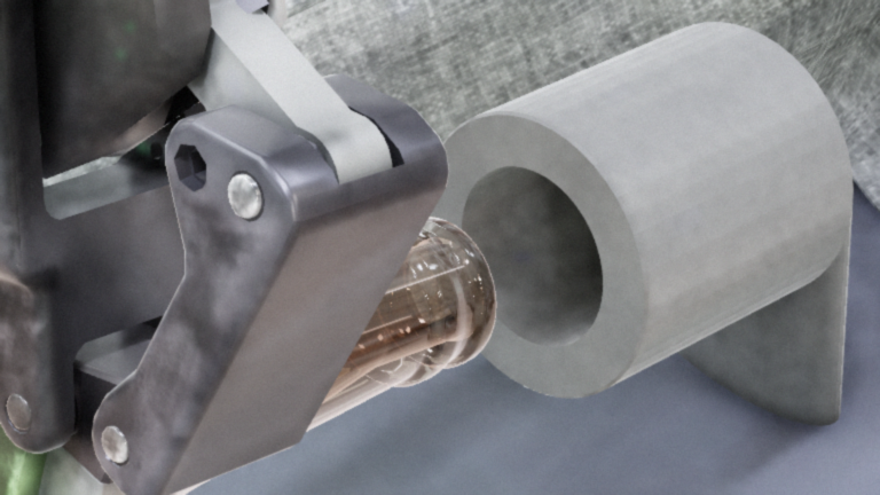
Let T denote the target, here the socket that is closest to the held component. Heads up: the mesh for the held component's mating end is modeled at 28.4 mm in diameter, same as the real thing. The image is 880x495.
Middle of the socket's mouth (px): [530, 257]
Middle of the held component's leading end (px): [445, 288]
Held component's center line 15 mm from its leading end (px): [383, 309]
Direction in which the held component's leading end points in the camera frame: [0.69, -0.22, 0.69]
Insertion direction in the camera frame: [0.69, -0.31, 0.65]
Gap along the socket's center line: 18 mm
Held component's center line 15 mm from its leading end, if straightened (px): [383, 317]
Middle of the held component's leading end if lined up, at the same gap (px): [459, 290]
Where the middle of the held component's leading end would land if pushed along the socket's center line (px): [517, 255]

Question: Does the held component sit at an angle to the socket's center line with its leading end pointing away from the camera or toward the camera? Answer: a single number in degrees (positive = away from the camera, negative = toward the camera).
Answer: 3

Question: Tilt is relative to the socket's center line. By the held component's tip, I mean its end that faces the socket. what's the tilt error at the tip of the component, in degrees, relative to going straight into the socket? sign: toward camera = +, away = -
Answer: -3°

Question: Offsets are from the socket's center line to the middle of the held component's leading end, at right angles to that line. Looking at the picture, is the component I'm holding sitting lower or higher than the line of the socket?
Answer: higher

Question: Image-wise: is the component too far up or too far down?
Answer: Too far up

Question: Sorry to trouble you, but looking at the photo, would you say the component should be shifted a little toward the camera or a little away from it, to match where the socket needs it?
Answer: toward

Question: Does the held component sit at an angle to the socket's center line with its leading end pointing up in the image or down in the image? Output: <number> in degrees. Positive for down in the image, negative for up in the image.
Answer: 5
